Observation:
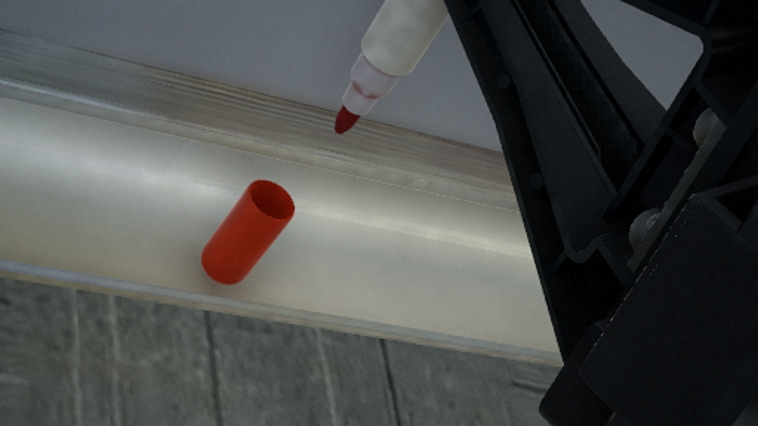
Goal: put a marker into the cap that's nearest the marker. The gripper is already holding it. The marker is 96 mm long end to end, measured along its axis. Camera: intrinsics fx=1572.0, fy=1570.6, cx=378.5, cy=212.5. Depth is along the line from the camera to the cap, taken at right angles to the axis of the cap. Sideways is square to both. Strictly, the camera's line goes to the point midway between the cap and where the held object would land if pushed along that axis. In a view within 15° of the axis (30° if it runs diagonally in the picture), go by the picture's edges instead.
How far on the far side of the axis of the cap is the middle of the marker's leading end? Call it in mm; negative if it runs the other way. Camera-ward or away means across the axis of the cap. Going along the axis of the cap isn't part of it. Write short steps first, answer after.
Bottom at [337, 132], cap at [271, 200]
Gap along the axis ≈ 20.7 mm
Pushed straight in, it lands at [286, 197]
Its miss has a component of 10.5 px to the far side
Scale that way ≈ 3.28 px/mm
Offset = 10.5 / 3.28 = 3.2 mm
Answer: 3.2
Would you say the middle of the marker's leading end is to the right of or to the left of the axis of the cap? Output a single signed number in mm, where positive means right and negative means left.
2.0
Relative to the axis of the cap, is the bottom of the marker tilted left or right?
Right
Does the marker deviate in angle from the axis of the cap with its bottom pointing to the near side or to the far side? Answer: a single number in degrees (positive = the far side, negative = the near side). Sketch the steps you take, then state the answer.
Bottom at [337, 132]
30 mm back along its center line: [411, 16]
If it were straight, that would be at [420, 26]
The difference has a component of 2.5 px to the far side
At about 3.01 px/mm, that's 2.5 / 3.01 = 0.8 mm
Its tail end leans asin(0.8 / 30) = 2° that way, so its bottom points to the near side
Answer: -2
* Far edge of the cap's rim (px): [281, 188]
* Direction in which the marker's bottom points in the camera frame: [-0.45, 0.66, 0.60]
